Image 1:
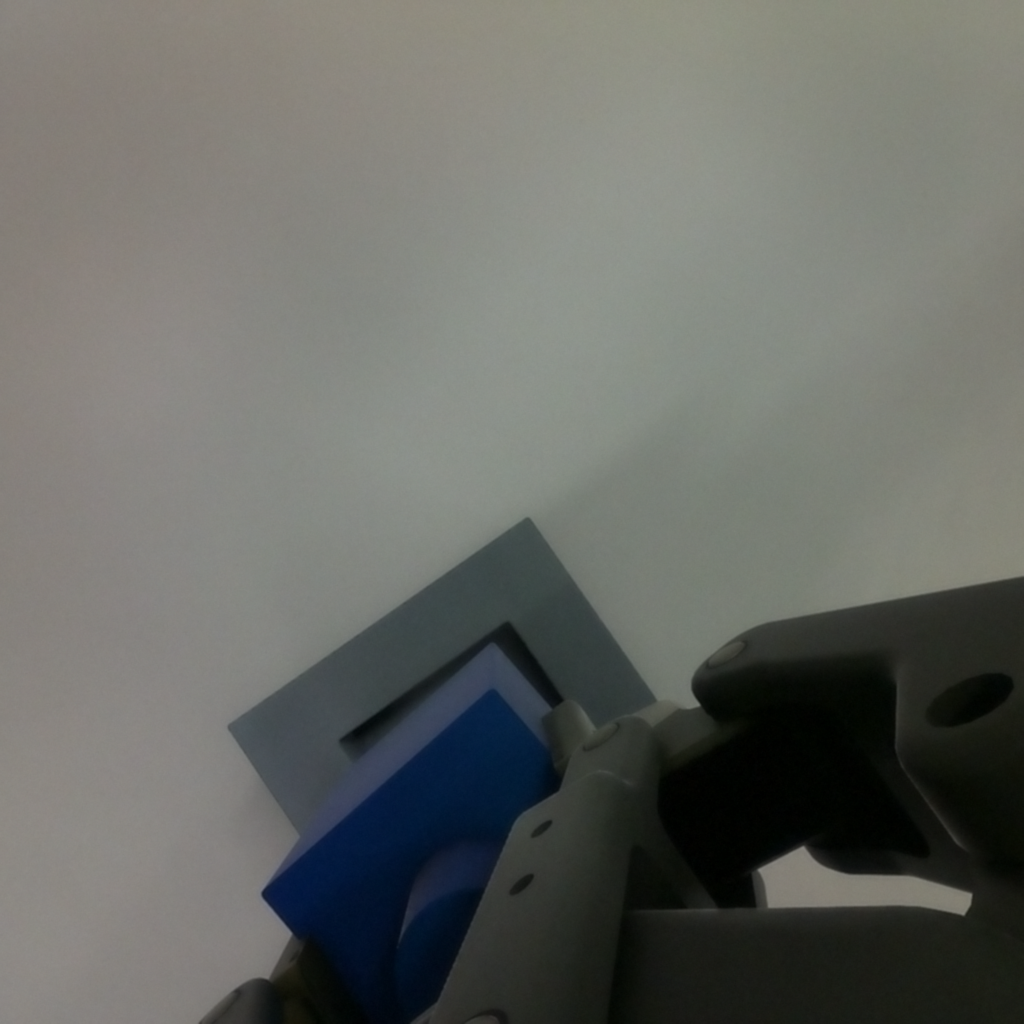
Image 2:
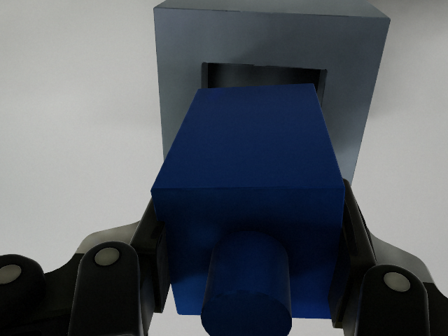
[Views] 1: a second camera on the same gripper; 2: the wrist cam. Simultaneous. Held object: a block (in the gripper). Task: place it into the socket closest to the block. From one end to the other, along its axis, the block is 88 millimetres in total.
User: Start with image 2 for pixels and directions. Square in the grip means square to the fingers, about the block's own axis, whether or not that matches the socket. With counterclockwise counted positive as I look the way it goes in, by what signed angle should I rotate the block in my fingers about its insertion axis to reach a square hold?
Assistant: -6°
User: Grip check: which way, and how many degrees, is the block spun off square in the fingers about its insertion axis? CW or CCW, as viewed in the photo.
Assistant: CCW 6°
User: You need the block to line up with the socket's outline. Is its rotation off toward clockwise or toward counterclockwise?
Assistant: It's off toward counterclockwise.
